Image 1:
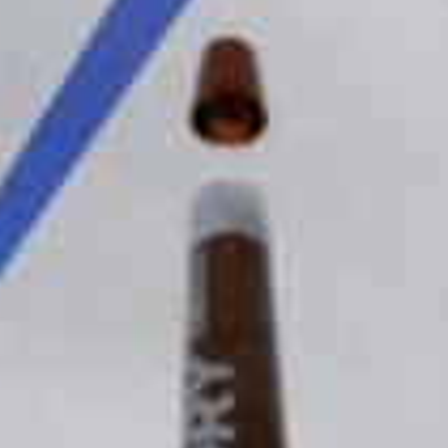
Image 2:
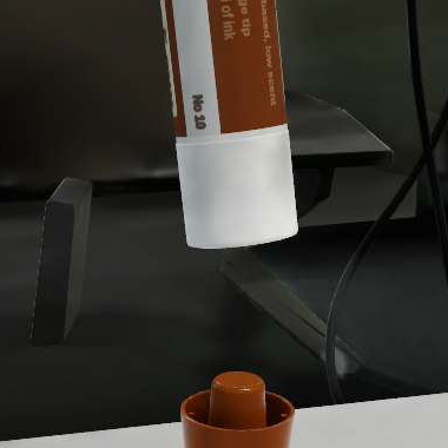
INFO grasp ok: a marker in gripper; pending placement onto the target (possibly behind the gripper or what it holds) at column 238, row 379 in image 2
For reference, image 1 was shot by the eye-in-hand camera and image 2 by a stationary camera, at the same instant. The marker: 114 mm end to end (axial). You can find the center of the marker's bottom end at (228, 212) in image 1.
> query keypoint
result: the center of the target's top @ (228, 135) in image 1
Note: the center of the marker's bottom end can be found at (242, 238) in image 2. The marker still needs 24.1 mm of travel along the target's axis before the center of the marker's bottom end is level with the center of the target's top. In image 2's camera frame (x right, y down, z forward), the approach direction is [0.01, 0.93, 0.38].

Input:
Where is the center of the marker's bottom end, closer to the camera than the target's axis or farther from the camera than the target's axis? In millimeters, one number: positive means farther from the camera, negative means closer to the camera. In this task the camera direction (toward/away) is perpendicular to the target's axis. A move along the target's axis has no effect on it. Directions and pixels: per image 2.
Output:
0.2
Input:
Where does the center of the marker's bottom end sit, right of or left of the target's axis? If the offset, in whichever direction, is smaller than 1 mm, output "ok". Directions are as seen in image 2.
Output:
ok
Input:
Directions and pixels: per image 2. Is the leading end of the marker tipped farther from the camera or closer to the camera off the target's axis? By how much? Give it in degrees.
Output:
closer, 7.9°
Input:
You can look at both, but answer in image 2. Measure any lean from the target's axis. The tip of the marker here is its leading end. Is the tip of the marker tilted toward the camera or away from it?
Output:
toward
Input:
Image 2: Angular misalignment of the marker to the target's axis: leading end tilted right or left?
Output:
right
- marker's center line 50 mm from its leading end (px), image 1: (233, 393)
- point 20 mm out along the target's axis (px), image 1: (228, 198)
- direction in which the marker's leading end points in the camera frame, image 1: [-0.05, -0.60, 0.80]
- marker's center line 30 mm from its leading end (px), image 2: (222, 47)
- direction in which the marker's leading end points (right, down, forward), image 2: [0.13, 0.96, 0.23]
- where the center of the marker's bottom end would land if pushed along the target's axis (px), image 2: (238, 378)
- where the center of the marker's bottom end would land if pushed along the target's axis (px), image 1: (229, 134)
